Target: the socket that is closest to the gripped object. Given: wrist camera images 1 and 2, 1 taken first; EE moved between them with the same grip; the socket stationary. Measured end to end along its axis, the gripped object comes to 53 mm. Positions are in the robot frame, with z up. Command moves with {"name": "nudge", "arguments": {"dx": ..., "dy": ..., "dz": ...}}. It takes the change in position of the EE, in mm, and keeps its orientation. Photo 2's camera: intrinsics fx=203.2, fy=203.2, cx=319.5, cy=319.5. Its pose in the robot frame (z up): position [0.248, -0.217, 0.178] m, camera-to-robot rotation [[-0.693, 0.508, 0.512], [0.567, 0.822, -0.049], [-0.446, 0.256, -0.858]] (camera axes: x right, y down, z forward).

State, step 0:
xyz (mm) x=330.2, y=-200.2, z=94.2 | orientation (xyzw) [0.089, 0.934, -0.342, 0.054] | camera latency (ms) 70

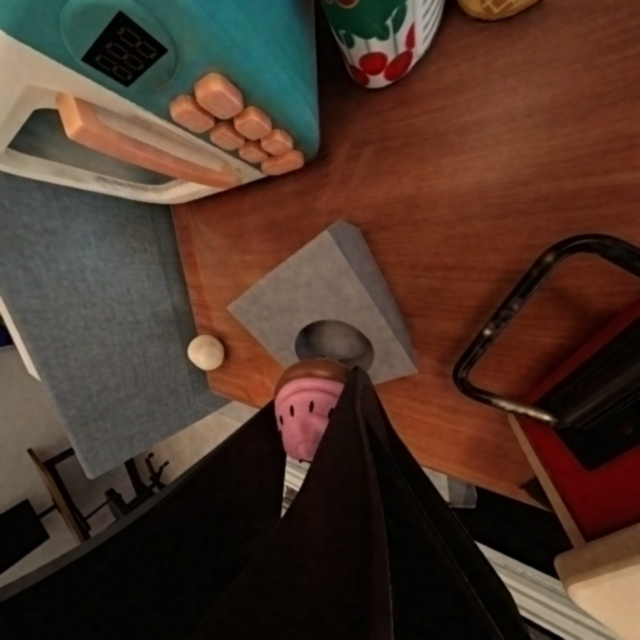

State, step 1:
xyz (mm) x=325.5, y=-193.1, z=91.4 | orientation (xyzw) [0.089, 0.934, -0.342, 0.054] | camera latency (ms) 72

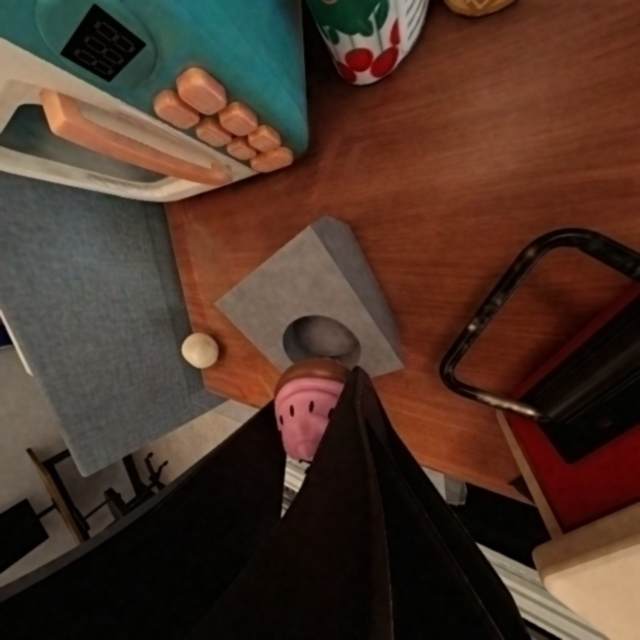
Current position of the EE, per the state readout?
x=325.5, y=-193.1, z=91.4
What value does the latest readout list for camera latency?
72 ms
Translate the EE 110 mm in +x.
{"name": "nudge", "arguments": {"dx": 110.0, "dy": 0.0, "dz": 0.0}}
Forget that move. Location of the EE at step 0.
x=330.2, y=-200.2, z=94.2
